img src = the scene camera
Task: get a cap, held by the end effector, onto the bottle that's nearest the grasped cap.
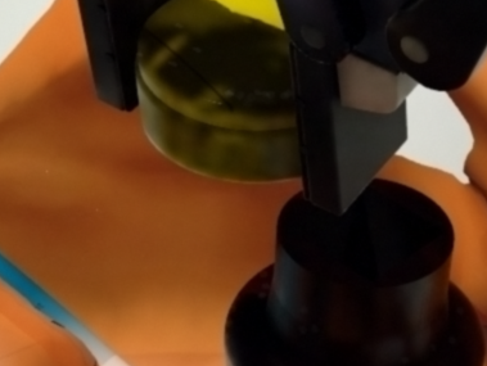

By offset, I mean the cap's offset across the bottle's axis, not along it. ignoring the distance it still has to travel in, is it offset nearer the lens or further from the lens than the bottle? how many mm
nearer the lens, 7 mm
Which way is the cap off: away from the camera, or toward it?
toward
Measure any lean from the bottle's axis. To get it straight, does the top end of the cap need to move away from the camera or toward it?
Away
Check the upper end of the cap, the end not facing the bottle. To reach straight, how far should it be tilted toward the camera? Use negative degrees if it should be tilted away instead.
-3°
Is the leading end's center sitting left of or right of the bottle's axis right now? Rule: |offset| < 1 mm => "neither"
Left
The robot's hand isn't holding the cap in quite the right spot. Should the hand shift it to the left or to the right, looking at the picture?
It should shift it to the right.
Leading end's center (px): [257, 108]
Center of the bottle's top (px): [366, 230]
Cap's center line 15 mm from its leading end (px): [257, 37]
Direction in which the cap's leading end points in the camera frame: [-0.05, 0.77, 0.63]
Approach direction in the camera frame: [-0.09, 0.81, 0.58]
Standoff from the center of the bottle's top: 30 mm
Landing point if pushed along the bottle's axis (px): [249, 244]
